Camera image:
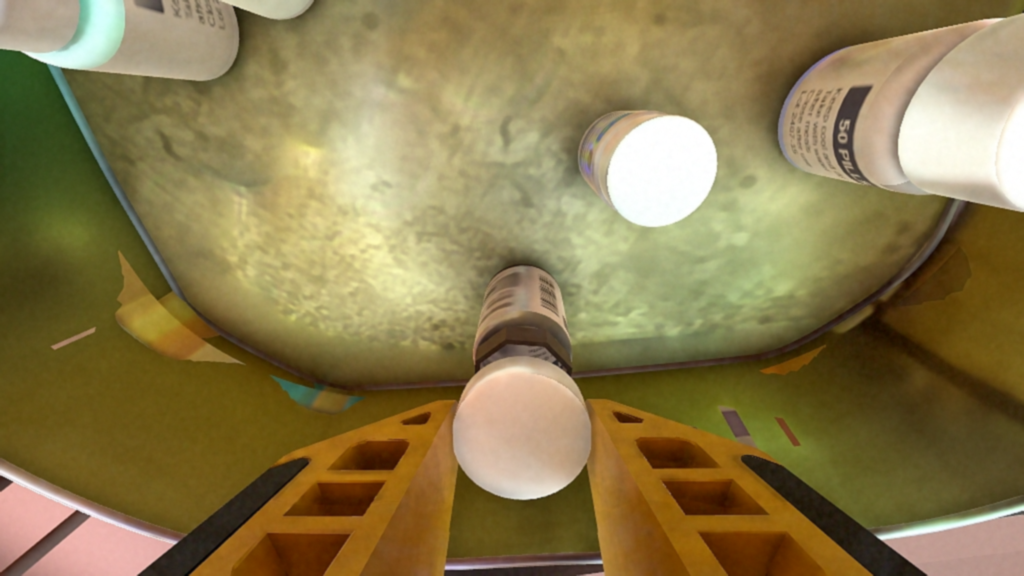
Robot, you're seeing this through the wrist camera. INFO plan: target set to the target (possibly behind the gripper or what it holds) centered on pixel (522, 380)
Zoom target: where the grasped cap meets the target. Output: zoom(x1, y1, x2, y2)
zoom(400, 270, 630, 500)
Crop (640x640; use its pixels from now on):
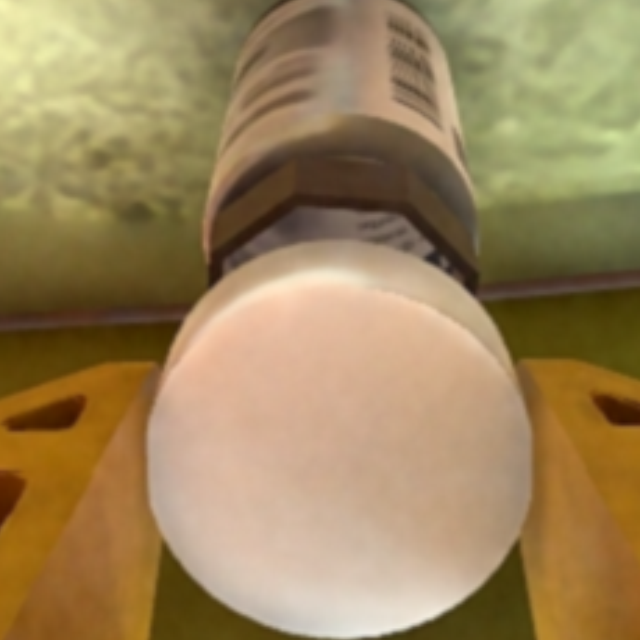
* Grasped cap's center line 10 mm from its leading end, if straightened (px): x=337, y=491
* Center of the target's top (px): x=339, y=308
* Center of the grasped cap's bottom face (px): x=338, y=404
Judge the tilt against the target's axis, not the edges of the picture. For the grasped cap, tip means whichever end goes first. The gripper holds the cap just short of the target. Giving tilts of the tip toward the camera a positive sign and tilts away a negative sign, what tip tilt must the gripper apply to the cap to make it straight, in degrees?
+14°
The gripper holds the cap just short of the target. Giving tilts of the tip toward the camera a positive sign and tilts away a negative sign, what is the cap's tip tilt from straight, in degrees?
-14°
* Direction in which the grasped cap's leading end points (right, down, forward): [0.02, -0.19, 0.98]
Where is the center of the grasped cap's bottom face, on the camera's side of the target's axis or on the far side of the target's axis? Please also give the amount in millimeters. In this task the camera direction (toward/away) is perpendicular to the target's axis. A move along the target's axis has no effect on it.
Far side, 5.7 mm
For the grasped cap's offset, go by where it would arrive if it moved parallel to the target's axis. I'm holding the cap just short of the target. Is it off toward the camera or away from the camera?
It's off away from the camera.
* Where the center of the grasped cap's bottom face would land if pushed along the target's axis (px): x=339, y=353
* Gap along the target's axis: 6.9 mm
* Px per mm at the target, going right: 10.3
